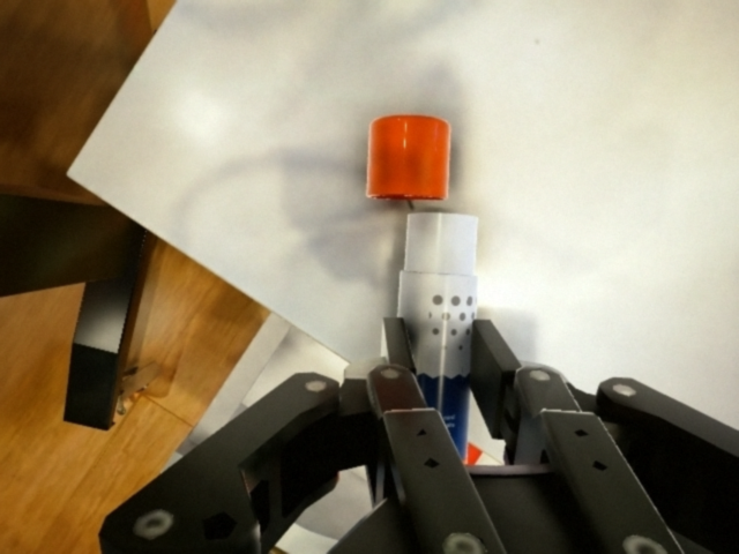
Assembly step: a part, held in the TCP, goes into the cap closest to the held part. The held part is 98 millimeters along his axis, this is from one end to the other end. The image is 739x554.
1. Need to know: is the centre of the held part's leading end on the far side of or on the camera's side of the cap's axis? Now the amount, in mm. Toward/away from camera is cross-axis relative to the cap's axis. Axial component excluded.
Unclear from this view: somewhere between 9.0 mm to the camera's side and 15.0 mm to the far side. I'd look again from closer, or from another side.

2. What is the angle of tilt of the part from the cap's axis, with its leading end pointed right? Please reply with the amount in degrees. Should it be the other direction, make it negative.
1

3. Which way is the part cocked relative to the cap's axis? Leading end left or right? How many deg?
right, 1 deg

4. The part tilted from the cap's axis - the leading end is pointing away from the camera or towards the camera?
away

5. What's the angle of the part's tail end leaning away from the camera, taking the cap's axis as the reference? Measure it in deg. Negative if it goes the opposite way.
-4

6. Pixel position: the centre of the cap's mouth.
[406, 197]

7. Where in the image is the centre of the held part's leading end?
[442, 216]

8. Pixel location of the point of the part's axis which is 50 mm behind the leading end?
[433, 362]

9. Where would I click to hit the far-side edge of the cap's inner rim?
[407, 199]

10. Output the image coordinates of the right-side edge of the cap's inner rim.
[444, 199]

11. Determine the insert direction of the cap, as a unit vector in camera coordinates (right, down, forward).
[0.04, -0.99, -0.10]

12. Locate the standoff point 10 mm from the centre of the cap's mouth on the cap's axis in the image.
[405, 227]
